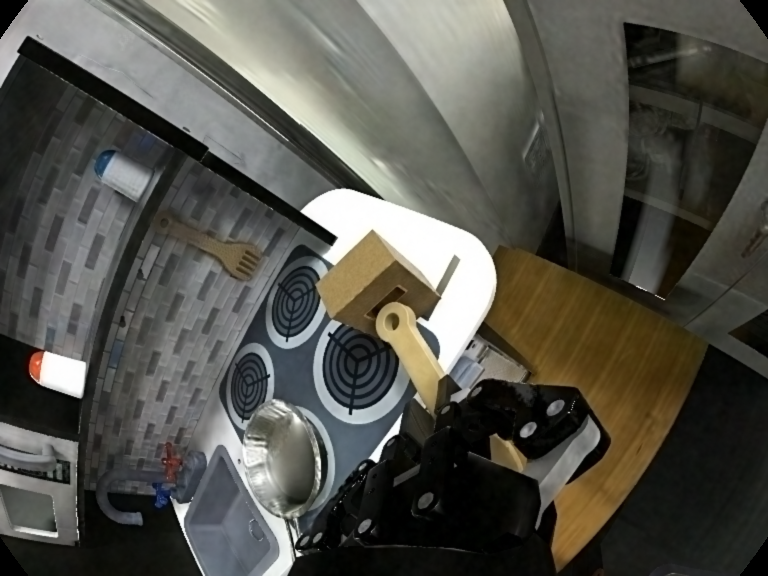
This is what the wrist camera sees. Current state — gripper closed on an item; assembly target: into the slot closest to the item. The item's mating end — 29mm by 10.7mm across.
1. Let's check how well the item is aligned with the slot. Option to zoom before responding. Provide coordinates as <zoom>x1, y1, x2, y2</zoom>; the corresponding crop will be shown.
<zoom>300, 240, 480, 420</zoom>
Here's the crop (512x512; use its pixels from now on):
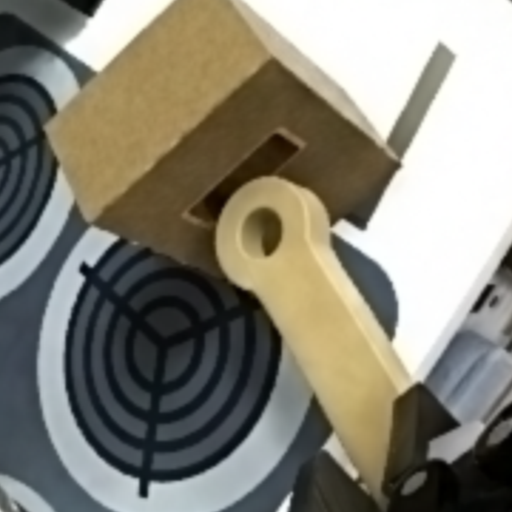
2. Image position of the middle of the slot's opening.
(244, 180)
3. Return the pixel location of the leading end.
(246, 195)
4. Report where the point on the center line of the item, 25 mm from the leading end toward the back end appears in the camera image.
(289, 268)
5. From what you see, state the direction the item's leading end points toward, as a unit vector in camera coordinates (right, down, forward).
[-0.42, -0.67, 0.62]
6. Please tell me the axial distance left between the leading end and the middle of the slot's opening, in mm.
2.1
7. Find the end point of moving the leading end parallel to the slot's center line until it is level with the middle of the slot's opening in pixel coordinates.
(242, 190)
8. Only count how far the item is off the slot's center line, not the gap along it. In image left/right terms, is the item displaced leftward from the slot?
Yes
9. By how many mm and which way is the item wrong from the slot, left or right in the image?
1.7 mm left
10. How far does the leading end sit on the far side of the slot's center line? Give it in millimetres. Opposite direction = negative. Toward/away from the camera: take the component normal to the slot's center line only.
3.5
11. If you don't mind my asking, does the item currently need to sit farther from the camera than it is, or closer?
closer
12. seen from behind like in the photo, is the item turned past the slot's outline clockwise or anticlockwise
anticlockwise
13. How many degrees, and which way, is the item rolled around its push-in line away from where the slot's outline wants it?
6° counterclockwise.
